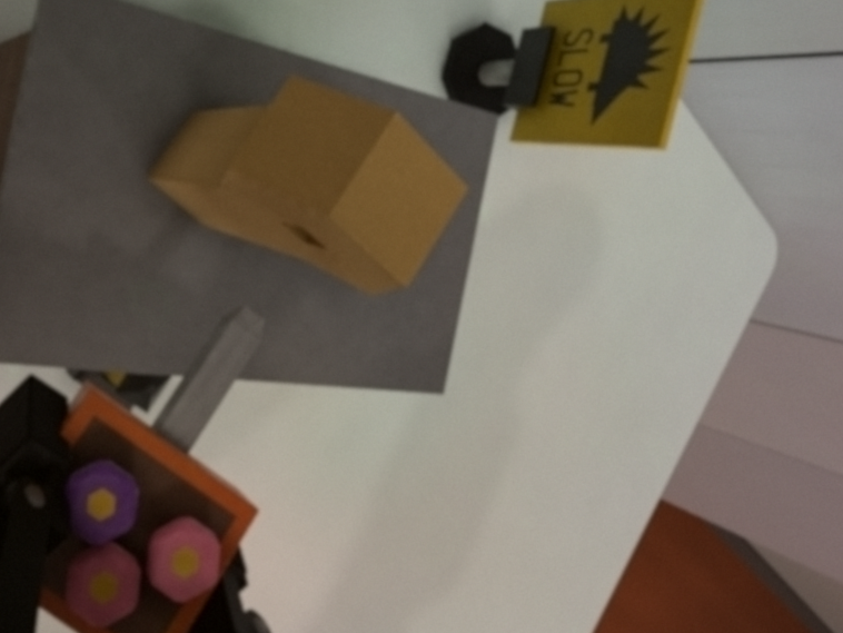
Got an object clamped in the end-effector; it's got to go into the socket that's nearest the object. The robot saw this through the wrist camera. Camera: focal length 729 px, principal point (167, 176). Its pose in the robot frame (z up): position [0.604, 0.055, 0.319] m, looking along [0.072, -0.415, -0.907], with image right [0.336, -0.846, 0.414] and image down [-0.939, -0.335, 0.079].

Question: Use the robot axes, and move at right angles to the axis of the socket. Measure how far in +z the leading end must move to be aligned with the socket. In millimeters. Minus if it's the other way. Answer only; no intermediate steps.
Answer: -14.2
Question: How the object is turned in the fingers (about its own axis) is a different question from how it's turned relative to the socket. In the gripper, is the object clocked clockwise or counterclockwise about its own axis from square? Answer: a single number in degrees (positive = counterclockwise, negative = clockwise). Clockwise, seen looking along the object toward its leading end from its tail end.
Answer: 20
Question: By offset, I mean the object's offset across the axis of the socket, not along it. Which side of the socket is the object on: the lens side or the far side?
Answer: the lens side
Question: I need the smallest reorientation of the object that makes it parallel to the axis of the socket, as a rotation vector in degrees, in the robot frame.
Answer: [-1, -2, 1]
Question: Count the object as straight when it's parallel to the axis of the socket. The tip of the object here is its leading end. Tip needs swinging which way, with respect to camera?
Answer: Toward the camera.
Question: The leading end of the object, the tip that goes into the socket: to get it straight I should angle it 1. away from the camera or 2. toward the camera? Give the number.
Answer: 2
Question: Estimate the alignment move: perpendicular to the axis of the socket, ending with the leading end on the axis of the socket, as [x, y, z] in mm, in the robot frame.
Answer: [-2.9, -9.5, -14.2]
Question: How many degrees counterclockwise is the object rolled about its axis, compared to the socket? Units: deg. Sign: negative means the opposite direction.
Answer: 20
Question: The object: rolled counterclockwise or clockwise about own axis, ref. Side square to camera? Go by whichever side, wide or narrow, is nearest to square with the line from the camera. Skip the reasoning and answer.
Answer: Clockwise
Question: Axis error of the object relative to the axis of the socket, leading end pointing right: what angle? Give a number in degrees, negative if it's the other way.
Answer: 0
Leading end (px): (252, 312)
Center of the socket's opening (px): (304, 235)
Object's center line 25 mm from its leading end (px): (177, 426)
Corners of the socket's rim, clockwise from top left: (280, 221), (303, 227), (328, 249), (305, 243)
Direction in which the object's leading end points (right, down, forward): [0.57, -0.79, 0.22]
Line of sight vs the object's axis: 82°
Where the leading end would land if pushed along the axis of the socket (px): (313, 217)
